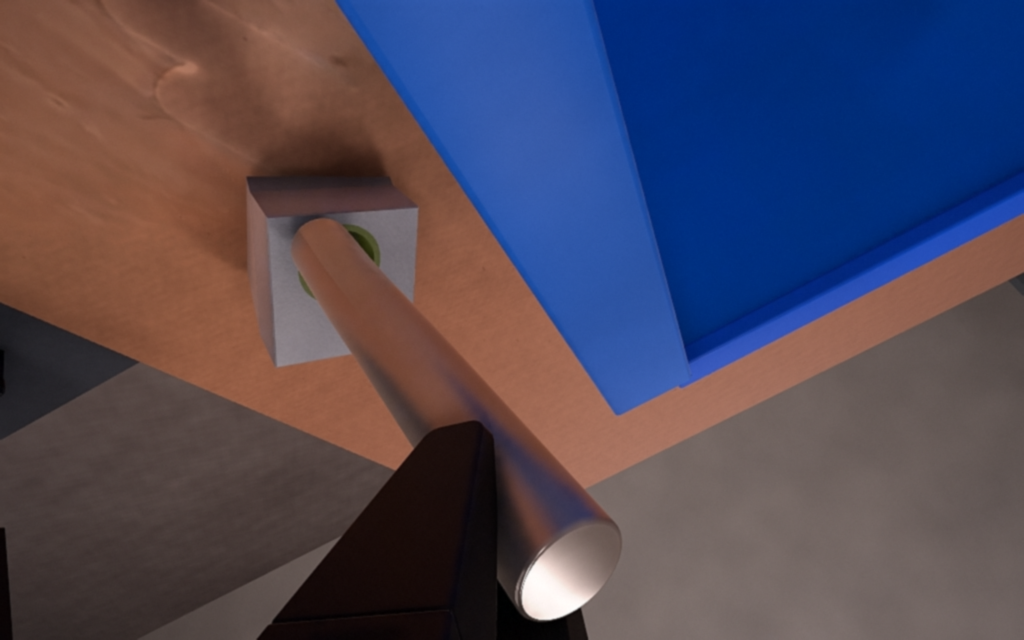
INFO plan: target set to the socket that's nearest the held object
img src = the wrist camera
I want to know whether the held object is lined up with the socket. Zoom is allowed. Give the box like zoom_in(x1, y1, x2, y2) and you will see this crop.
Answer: zoom_in(130, 110, 370, 350)
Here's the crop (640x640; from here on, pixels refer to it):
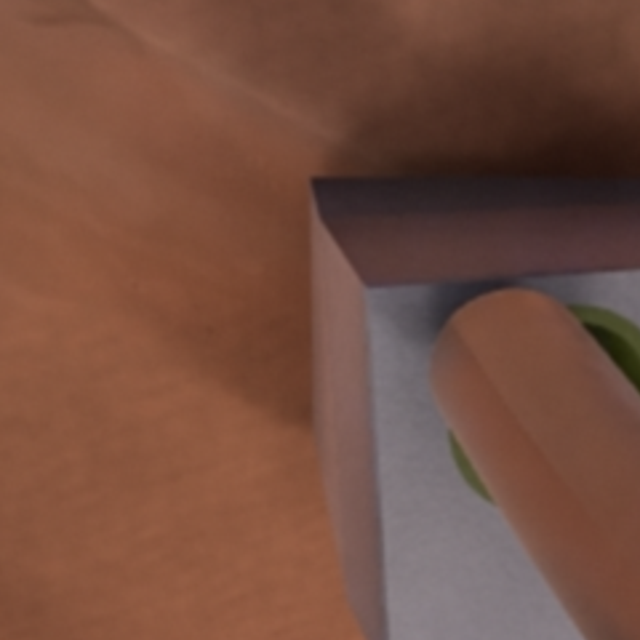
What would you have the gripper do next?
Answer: Tilt the held object's back end 3 degrees toward the bottom of the picture, pivoting on its leading end. Shift the held object 7.1 mm right and 11.5 mm toward the bottom of the picture. Then push it straight in.
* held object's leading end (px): [505, 360]
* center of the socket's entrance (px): [561, 413]
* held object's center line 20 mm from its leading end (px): [553, 422]
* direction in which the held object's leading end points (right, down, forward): [-0.48, -0.42, 0.77]
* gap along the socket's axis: 6.6 mm
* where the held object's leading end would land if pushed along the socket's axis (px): [489, 340]
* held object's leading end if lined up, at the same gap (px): [578, 434]
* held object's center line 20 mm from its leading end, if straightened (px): [559, 430]
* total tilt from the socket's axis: 3 degrees
